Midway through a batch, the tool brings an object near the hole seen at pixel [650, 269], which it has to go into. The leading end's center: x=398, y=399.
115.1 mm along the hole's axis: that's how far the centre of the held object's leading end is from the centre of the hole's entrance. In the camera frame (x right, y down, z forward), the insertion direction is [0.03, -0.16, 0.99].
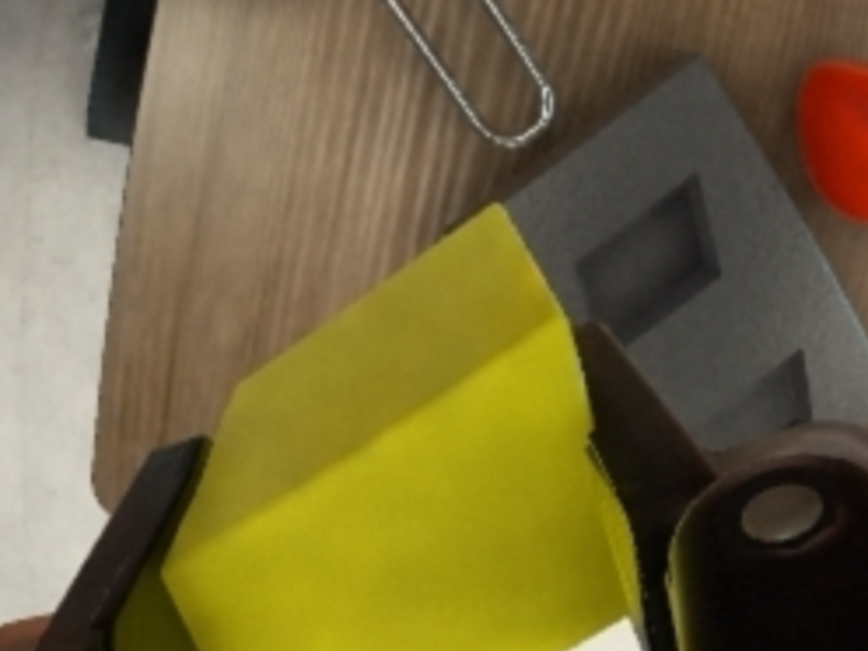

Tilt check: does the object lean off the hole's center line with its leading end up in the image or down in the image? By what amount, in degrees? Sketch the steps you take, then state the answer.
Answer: Leading end at x=398, y=399
30 mm back along its center line: x=396, y=537
If it were straight, that would be at x=397, y=530
The difference has a component of 6.7 px down in the image
At about 9.17 px/mm, that's 6.7 / 9.17 = 0.7 mm
Its rear end leans asin(0.7 / 30) = 1° that way, so its leading end points up in the image
Answer: 1° up

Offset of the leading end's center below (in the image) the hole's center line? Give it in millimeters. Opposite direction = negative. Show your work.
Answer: Leading end at x=398, y=399, hole at x=650, y=269
Gap along the axis ≈ 115.1 mm
Pushed straight in, it lands at x=398, y=218
Its miss has a component of 51.9 px up in the image
Scale that way ≈ 3.77 px/mm
Offset = 51.9 / 3.77 = 13.8 mm
Answer: -13.8

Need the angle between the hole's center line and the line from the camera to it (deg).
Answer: 22

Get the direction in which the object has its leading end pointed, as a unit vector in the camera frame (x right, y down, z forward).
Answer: [0.03, -0.19, 0.98]
